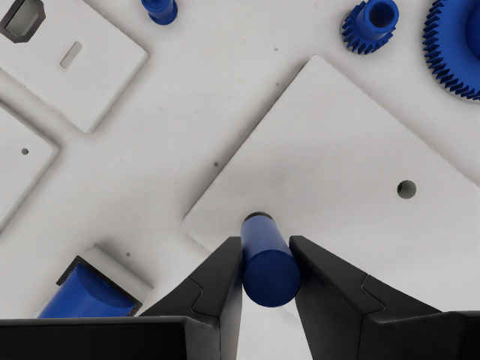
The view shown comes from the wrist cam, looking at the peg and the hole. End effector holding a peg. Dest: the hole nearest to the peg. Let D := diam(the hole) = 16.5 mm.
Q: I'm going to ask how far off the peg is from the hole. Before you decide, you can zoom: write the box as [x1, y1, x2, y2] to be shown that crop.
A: [200, 170, 320, 290]
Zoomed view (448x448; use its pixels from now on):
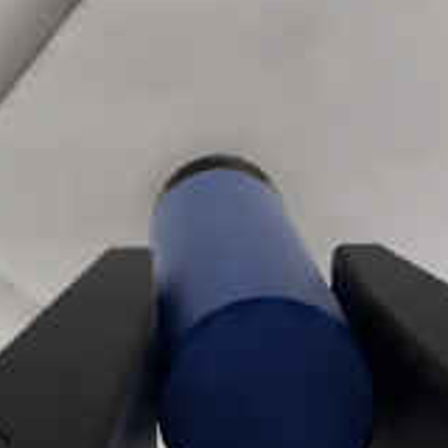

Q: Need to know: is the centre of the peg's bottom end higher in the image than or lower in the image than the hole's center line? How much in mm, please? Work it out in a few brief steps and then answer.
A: Leading end at [220, 239], hole at [219, 219]
Gap along the axis ≈ 21.8 mm
Pushed straight in, it lands at [211, 197]
Its miss has a component of 22.0 px toward the top of the picture
Scale that way ≈ 7.57 px/mm
Offset = 22.0 / 7.57 = 2.9 mm
So: 2.9 mm higher

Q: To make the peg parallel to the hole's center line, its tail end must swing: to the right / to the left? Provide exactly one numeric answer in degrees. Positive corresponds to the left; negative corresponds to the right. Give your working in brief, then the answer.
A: Leading end at [220, 239]
30 mm back along its center line: [243, 320]
If it were straight, that would be at [237, 323]
The difference has a component of 6.3 px to the right
At about 11.34 px/mm, that's 6.3 / 11.34 = 0.6 mm
Its tail end leans asin(0.6 / 30) = 1° that way, so its leading end points to the left
So: 1

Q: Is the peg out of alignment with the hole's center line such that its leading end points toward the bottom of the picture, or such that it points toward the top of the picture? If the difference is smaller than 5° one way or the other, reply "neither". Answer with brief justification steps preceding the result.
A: Leading end at [220, 239]
30 mm back along its center line: [243, 320]
If it were straight, that would be at [237, 323]
The difference has a component of 3.3 px toward the top of the picture
At about 11.07 px/mm, that's 3.3 / 11.07 = 0.3 mm
Its tail end leans asin(0.3 / 30) = 1° that way, so its leading end points toward the bottom of the picture
So: neither

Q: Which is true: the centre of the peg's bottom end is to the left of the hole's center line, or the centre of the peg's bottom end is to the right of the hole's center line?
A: Left

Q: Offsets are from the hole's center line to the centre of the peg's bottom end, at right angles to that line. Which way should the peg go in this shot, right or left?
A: It should go right.
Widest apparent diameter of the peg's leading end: 144 px
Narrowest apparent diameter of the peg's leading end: 140 px
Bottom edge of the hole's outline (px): [219, 283]
